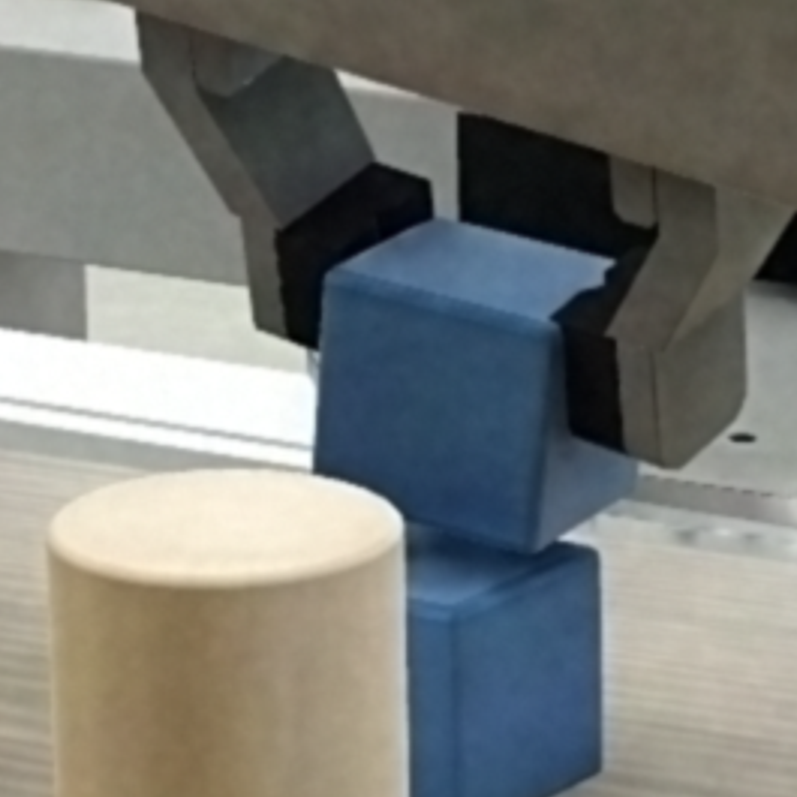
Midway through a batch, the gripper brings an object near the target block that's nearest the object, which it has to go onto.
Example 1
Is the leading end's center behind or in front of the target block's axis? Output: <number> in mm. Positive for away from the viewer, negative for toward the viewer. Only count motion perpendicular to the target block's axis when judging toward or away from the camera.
7.6
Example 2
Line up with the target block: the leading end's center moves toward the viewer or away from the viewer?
toward
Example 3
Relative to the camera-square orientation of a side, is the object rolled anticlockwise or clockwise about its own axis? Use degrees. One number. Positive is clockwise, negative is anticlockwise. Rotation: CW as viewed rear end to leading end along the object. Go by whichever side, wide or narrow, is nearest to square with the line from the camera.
24
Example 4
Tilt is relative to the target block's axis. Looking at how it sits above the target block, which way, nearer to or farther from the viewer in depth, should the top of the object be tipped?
Away from the viewer
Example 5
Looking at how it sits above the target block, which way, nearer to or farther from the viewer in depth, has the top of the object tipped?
Toward the viewer
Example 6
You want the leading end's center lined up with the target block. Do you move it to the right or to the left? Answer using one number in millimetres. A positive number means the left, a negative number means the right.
5.3
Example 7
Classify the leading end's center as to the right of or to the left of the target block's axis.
right
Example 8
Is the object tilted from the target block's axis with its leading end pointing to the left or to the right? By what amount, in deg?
left, 6 degrees
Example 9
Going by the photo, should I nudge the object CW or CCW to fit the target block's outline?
Nudge it 9° CW.
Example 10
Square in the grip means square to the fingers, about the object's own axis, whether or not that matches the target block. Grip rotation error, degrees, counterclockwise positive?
+9°
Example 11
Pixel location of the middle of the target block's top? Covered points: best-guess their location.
(428, 555)
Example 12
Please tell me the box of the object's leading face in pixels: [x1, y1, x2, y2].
[304, 433, 640, 560]
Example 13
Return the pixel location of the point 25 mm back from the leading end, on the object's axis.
(495, 290)
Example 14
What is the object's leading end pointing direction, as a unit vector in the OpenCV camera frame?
[-0.09, 0.92, 0.37]
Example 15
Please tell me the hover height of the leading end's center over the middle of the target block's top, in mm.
4.7 mm
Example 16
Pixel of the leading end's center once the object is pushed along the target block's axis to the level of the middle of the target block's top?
(474, 534)
